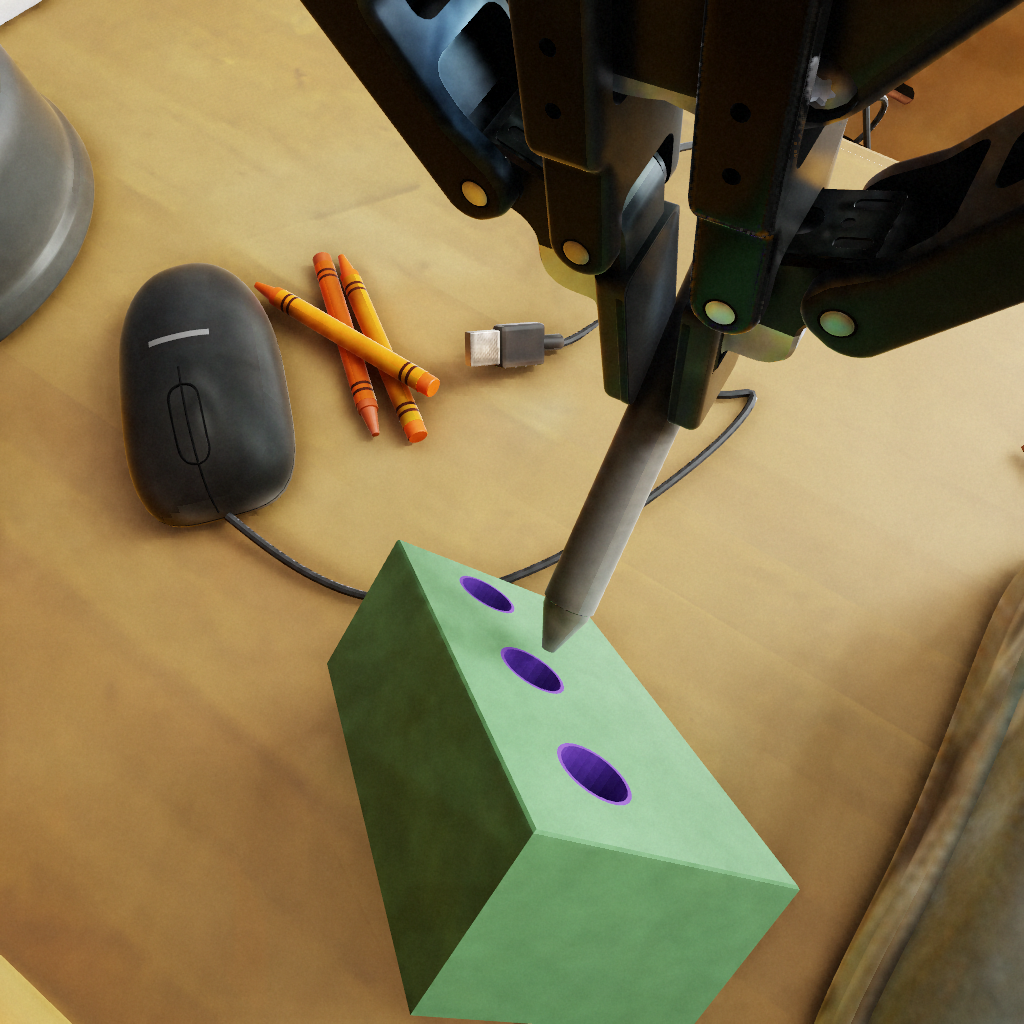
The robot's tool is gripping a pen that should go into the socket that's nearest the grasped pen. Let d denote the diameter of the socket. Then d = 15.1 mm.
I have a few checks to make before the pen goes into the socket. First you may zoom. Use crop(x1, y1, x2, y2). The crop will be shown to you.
crop(400, 440, 730, 770)
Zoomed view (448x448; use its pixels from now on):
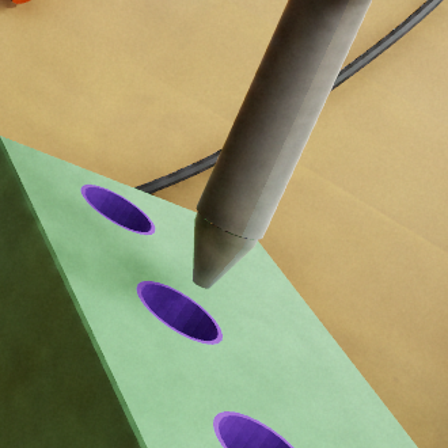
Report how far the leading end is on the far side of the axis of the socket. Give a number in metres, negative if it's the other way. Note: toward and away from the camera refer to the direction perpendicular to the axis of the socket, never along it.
0.0004
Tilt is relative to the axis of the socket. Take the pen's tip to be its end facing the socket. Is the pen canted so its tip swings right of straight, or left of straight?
Right
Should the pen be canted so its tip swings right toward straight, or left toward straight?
Left
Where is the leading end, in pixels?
(200, 286)
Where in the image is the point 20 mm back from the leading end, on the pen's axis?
(247, 180)
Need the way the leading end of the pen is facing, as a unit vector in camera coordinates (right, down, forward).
[-0.39, 0.90, 0.19]
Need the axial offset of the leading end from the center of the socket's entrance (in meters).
0.0056
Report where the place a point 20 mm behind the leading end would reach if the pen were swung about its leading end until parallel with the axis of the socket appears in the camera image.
(262, 189)
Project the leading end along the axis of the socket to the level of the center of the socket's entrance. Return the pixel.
(183, 313)
